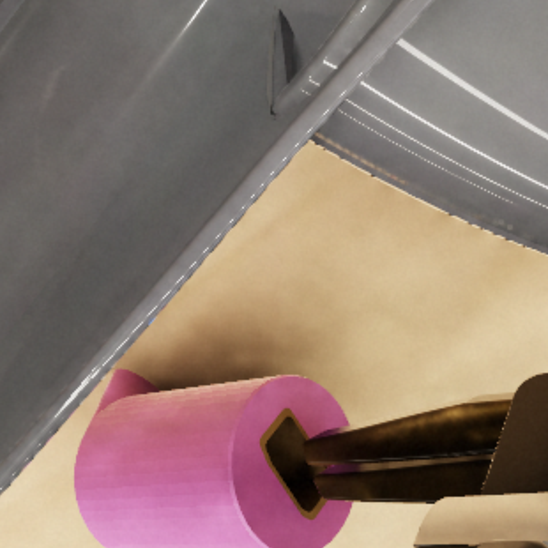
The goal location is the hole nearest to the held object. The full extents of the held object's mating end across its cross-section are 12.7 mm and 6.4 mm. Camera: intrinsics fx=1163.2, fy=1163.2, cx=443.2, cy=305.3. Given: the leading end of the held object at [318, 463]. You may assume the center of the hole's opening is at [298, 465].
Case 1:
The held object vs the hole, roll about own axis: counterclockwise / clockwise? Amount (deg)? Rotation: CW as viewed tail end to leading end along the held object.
Clockwise, 21.8°
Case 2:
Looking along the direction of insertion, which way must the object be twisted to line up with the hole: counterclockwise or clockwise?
counterclockwise
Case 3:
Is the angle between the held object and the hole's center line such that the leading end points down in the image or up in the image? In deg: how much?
Up, 0.9°
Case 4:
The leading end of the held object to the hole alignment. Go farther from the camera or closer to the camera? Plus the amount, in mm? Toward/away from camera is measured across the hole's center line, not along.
Closer, 2.3 mm
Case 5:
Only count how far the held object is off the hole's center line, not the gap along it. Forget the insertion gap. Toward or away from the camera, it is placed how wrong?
Too far away from the camera
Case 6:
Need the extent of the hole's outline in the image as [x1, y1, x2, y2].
[265, 416, 331, 511]
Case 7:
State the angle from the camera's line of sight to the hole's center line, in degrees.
45.9°
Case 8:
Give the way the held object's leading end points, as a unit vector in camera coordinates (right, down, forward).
[-0.79, 0.12, 0.60]
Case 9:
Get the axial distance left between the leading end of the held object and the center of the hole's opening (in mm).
2.1 mm
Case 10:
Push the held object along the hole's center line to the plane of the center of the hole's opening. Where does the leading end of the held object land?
[308, 463]
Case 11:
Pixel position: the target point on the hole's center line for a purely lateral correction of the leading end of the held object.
[308, 464]
